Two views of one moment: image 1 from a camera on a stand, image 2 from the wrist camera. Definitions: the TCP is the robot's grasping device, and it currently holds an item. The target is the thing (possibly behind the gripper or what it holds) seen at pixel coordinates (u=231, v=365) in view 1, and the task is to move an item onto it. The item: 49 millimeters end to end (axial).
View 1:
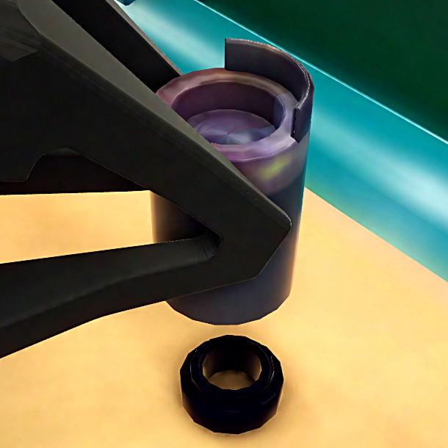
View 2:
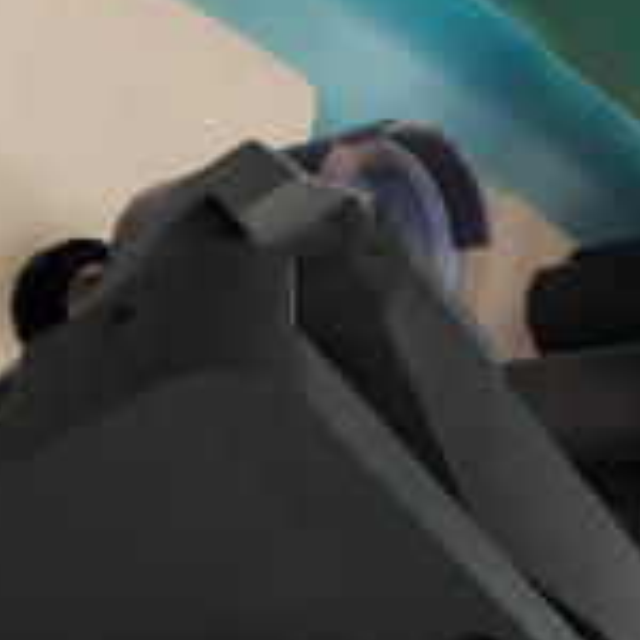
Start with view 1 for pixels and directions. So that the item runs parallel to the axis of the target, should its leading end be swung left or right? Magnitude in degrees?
0.5° right
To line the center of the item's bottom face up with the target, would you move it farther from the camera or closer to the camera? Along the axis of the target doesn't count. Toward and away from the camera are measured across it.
closer
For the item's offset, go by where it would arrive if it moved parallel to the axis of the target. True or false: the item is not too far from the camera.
False
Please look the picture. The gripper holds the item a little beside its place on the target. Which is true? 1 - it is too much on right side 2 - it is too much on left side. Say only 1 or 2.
2
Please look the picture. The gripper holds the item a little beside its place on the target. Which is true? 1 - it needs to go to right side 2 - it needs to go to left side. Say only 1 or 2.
1
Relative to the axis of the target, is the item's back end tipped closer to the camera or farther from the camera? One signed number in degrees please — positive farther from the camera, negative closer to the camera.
-0.9
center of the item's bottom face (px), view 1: (224, 275)
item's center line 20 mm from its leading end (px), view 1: (226, 206)
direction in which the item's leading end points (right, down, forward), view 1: [-0.04, 0.71, 0.71]
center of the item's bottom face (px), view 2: (182, 275)
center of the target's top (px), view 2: (101, 304)
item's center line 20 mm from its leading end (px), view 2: (269, 259)
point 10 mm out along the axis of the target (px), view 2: (135, 298)
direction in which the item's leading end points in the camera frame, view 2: [-0.64, 0.23, 0.74]
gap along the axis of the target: 27 mm
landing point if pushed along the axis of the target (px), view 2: (85, 293)
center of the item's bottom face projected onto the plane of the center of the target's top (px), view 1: (223, 354)
